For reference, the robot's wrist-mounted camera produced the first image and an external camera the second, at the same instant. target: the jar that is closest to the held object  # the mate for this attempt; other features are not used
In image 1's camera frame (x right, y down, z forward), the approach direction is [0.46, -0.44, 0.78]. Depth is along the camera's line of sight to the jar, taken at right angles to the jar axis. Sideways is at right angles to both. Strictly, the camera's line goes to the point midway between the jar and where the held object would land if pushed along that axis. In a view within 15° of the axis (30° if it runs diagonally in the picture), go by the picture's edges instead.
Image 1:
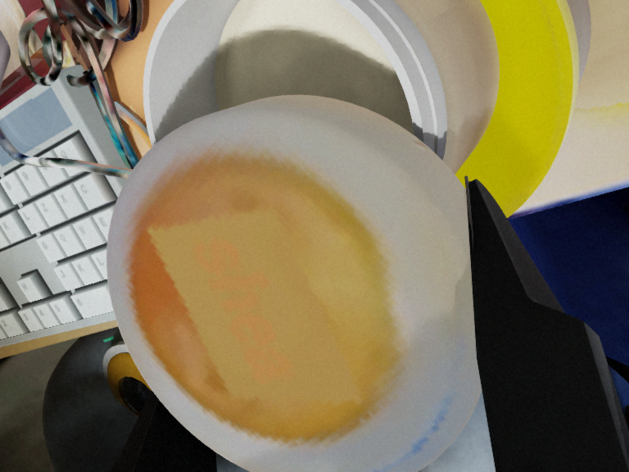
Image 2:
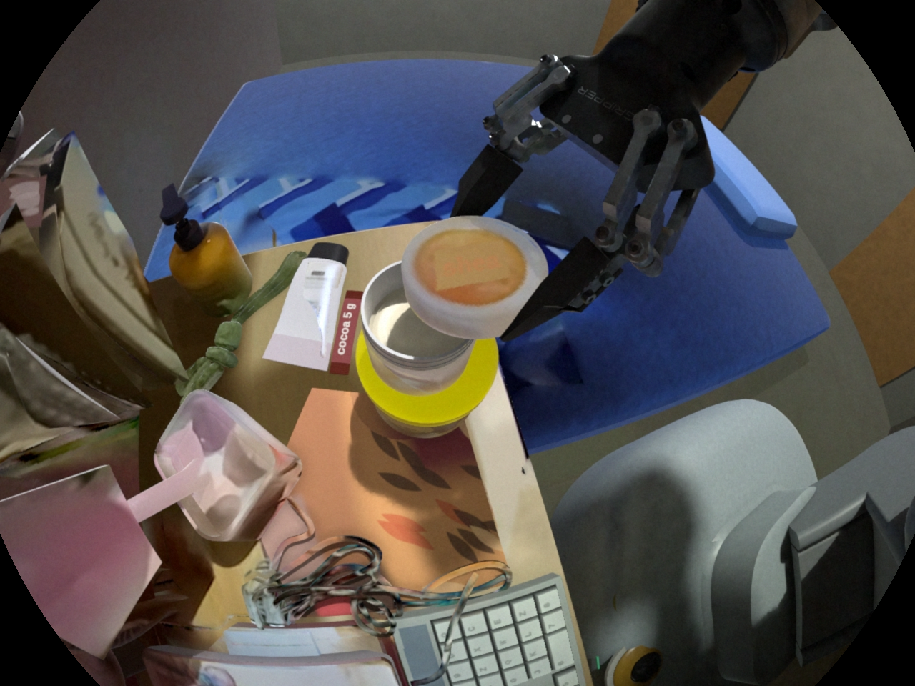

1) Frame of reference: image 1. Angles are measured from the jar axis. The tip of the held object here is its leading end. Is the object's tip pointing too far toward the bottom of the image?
Yes
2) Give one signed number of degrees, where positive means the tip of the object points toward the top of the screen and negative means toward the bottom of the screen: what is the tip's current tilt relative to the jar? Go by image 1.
-2.5
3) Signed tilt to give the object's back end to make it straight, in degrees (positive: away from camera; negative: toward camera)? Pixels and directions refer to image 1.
+8.1°
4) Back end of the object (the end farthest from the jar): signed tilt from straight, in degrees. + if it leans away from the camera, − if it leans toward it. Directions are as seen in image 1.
-8.1°
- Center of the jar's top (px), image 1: [269, 138]
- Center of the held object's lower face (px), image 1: [309, 282]
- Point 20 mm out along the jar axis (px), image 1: [208, 176]
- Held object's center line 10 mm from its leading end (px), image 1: [286, 306]
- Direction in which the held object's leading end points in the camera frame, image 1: [0.39, -0.33, 0.86]
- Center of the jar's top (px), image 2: [421, 304]
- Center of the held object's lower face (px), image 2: [473, 281]
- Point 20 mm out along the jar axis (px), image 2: [422, 280]
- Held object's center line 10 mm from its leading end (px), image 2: [474, 267]
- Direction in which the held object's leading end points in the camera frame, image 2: [-0.01, 0.53, 0.85]
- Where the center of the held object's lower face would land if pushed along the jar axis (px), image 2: [470, 294]
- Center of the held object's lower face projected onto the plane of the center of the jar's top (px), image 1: [335, 254]
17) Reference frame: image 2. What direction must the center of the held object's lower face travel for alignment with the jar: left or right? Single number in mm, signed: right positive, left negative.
-24.0
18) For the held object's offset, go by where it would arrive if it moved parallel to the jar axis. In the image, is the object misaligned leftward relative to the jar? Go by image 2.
No
